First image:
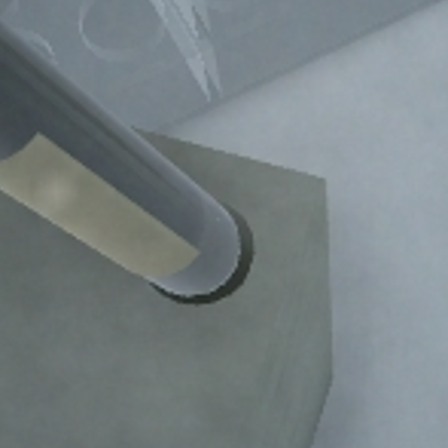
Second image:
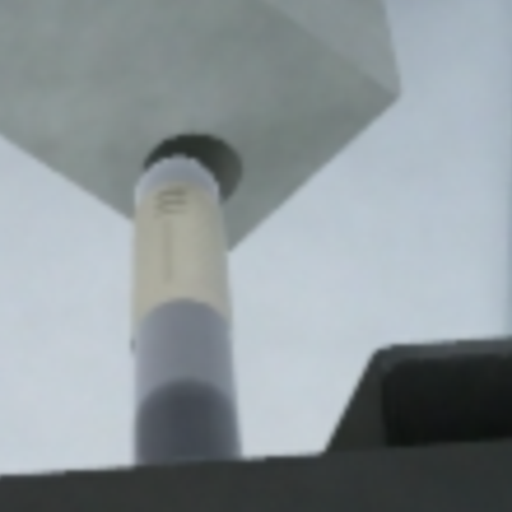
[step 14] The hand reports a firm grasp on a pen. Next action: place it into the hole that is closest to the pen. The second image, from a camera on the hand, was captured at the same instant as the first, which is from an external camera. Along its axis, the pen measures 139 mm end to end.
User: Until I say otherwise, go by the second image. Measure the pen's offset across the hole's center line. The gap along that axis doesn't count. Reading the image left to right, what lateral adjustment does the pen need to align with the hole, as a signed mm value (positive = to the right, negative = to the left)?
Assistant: +1.9 mm
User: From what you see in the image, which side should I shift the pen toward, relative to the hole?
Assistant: The right
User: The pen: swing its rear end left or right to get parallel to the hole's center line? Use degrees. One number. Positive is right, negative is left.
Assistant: 0
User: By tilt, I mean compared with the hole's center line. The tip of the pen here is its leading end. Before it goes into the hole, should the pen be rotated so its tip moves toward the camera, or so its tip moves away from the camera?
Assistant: It should be rotated so its tip moves toward the camera.
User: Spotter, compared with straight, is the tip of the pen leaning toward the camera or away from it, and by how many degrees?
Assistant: Away from the camera, 17°
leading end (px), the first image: (201, 253)
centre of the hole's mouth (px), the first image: (197, 249)
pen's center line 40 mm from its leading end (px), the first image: (12, 115)
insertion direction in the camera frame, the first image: [0.07, 0.47, 0.88]
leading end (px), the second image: (177, 189)
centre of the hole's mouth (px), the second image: (192, 174)
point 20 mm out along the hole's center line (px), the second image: (200, 284)
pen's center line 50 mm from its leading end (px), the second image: (184, 373)
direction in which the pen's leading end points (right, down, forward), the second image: [0.00, -0.42, 0.91]
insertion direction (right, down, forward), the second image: [-0.03, -0.67, 0.74]
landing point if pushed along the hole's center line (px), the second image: (176, 174)
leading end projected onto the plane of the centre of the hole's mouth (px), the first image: (204, 266)
